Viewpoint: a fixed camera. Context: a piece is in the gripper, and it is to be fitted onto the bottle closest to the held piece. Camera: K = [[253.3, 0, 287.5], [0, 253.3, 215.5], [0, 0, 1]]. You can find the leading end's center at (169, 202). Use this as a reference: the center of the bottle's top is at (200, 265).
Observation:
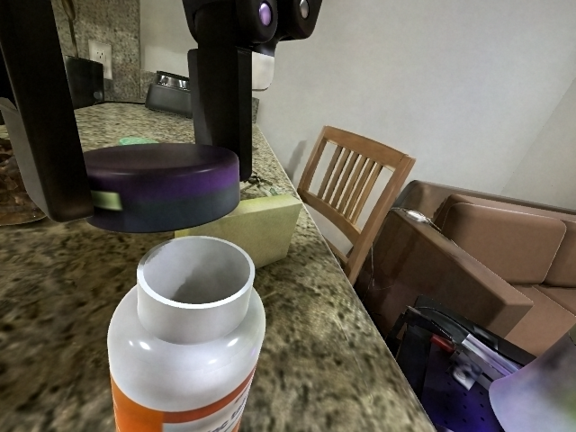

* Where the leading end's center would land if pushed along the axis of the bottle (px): (168, 253)
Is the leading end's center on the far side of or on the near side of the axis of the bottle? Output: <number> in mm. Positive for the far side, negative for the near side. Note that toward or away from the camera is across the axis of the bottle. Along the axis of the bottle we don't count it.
6
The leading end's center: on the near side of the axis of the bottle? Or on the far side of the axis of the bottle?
Far side
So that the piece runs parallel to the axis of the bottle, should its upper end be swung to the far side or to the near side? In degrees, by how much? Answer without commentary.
Near side, 6 degrees
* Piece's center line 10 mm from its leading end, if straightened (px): (171, 168)
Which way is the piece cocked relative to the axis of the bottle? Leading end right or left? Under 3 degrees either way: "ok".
Right
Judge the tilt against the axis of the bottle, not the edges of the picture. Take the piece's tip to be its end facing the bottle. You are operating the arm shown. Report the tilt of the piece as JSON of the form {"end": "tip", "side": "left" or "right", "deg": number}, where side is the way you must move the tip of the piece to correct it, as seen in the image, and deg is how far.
{"end": "tip", "side": "left", "deg": 10}
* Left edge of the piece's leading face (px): (87, 207)
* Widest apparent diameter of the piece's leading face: 158 px
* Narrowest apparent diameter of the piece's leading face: 50 px
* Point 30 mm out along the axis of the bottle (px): (210, 174)
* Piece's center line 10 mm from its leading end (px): (164, 167)
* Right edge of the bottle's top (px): (254, 265)
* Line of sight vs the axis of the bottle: 51 degrees
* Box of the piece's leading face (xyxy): [82, 182, 240, 235]
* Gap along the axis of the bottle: 18 mm
